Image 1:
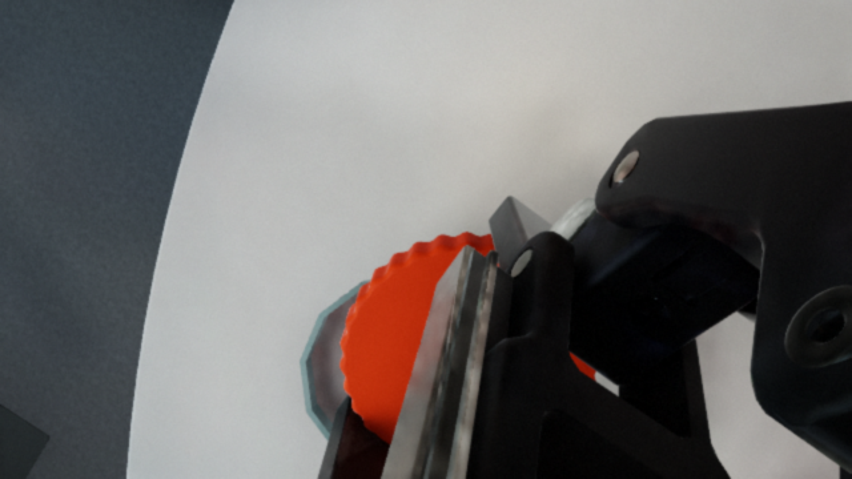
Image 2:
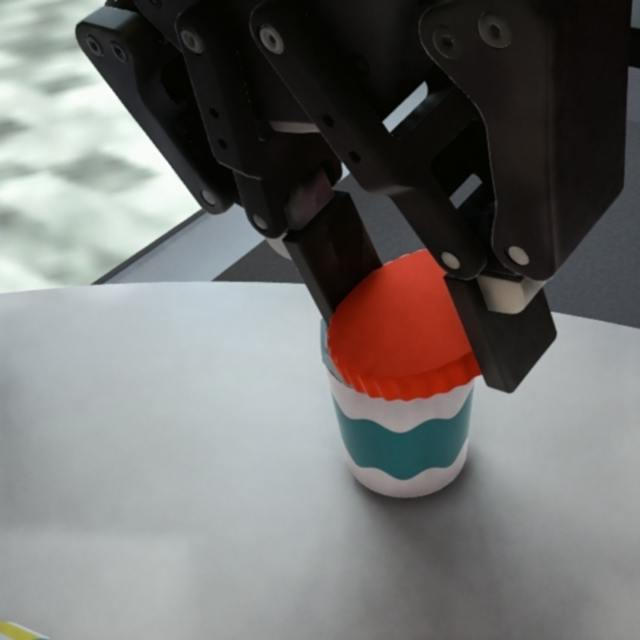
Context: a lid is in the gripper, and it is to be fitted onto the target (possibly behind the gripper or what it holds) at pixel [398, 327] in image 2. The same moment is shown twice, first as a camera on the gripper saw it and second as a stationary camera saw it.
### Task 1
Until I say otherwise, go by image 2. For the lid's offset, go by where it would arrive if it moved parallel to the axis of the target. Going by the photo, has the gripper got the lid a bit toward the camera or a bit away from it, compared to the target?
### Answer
A bit toward the camera, 16.4 mm.
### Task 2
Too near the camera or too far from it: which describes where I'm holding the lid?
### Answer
Too near the camera.
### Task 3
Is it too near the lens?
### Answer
Yes
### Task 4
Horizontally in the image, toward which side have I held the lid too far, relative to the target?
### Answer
The right.
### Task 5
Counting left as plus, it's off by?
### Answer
-8.0 mm
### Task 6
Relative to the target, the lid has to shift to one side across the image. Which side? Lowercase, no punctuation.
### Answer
left
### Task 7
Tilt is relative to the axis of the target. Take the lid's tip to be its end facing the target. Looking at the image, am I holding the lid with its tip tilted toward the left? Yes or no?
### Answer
No
